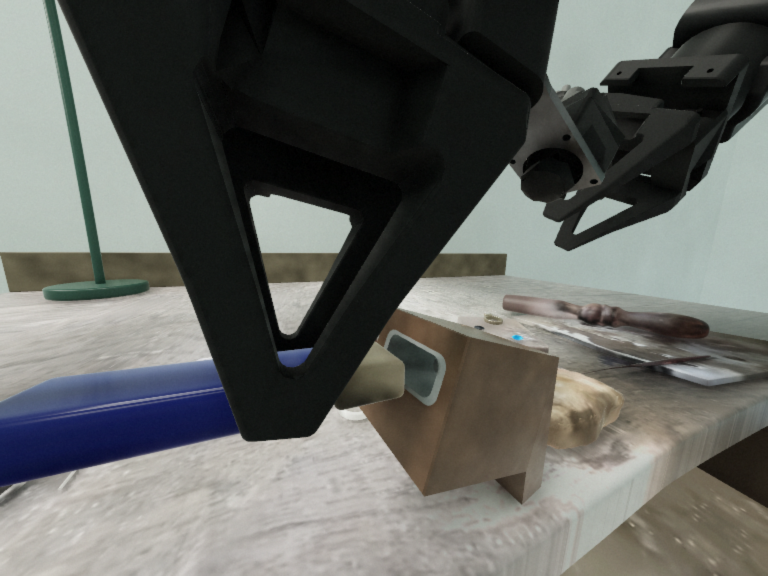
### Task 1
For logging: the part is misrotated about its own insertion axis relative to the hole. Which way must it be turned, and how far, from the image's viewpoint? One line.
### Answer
clockwise 3.7 degrees
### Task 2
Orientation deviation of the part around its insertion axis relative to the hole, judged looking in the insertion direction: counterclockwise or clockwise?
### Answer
counterclockwise
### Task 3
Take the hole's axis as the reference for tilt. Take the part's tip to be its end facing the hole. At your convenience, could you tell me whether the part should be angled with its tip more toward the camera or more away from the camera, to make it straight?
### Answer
Away
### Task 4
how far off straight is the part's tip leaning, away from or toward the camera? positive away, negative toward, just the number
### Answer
-12.5°
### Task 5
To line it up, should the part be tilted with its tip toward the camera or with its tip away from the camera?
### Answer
Tilt it 12.5° with its tip away from the camera.
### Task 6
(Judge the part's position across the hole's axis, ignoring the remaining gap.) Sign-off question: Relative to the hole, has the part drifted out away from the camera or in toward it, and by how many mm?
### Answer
Out away from the camera, 2.8 mm
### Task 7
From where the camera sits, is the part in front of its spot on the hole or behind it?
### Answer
behind
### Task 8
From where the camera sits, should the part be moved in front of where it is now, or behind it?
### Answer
in front
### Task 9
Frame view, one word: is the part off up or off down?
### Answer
down
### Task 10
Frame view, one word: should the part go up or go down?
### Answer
up
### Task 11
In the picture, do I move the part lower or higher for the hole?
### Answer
Move it higher in the picture.
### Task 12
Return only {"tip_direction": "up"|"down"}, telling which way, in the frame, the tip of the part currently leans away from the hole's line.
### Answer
{"tip_direction": "up"}
